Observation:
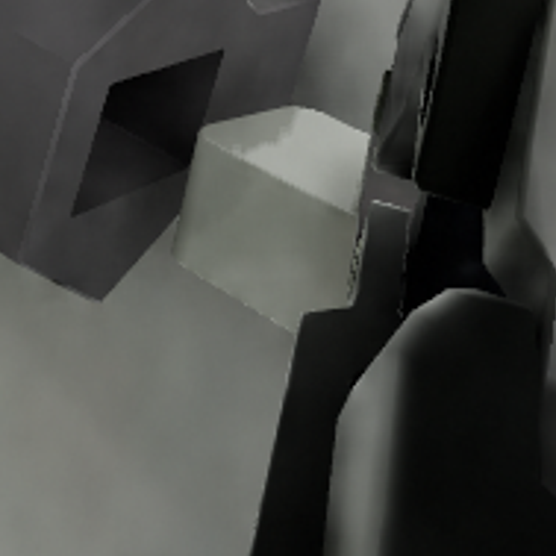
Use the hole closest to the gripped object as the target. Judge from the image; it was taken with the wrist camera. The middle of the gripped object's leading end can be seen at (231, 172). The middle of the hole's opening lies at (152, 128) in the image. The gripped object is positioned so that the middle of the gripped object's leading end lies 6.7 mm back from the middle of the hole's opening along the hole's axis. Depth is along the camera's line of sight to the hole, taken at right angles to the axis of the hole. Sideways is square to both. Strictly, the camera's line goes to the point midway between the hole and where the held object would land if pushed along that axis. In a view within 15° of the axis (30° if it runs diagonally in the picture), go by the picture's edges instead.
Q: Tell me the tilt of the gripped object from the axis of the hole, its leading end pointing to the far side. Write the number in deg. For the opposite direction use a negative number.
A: +9

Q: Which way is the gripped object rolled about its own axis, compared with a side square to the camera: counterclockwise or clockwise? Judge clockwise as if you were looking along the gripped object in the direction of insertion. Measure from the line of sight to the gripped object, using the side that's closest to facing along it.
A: counterclockwise

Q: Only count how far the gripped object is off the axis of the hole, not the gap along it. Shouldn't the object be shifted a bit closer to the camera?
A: Yes

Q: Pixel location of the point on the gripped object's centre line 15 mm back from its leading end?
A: (322, 221)

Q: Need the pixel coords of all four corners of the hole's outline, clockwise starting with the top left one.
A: (109, 83), (225, 48), (189, 167), (69, 218)

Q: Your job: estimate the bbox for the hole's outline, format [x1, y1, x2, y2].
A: [69, 48, 225, 218]

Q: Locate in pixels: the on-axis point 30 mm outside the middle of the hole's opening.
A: (355, 243)

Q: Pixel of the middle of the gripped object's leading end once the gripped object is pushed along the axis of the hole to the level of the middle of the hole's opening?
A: (191, 149)

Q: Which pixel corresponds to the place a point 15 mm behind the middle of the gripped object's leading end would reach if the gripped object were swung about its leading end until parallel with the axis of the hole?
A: (328, 227)

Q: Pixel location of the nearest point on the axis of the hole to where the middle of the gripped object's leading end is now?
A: (194, 152)
